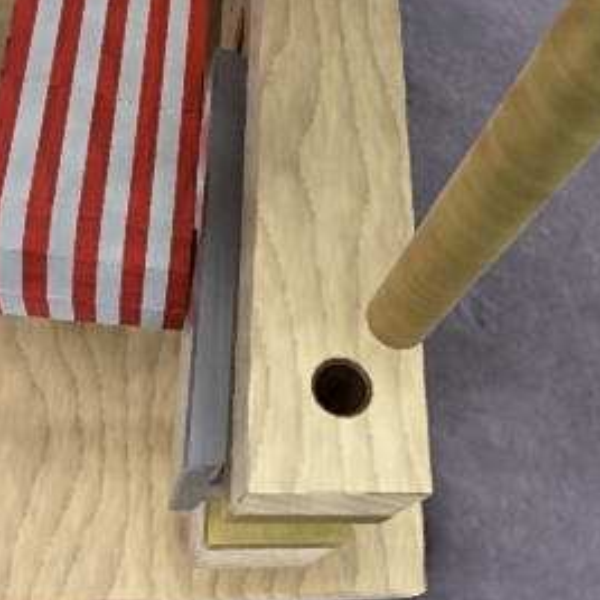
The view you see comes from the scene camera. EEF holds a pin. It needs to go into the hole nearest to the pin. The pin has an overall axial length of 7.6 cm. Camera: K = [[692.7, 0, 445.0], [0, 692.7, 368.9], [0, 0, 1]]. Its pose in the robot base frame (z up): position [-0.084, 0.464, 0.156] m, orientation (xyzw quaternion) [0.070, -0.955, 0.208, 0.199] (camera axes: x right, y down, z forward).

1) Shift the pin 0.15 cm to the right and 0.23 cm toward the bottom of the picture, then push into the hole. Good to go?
No. That move goes the wrong way. Move the pin 0.15 cm to the right and 0.23 cm toward the top of the picture. Then push it straight in.

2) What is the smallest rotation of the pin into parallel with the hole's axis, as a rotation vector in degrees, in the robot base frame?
[0, -1, 0]

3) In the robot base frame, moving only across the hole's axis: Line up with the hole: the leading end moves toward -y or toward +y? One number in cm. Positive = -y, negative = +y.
0.24

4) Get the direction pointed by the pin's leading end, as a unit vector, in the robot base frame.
[-0.02, -0.01, -1.00]

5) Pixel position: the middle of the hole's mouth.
(342, 386)

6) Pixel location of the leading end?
(392, 326)

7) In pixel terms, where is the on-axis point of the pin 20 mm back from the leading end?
(488, 202)

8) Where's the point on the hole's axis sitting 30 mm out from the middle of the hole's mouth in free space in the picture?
(444, 262)

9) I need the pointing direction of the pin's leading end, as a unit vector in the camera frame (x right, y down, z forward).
[-0.39, 0.37, 0.84]

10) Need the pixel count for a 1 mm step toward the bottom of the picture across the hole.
7.7

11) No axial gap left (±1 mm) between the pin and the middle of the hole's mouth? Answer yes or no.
No

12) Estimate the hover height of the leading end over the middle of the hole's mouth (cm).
2.15

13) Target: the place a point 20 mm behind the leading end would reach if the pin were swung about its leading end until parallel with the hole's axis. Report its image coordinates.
(493, 203)

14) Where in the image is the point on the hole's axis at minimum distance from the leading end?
(407, 307)

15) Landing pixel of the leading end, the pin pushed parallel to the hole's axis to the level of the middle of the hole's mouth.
(329, 402)
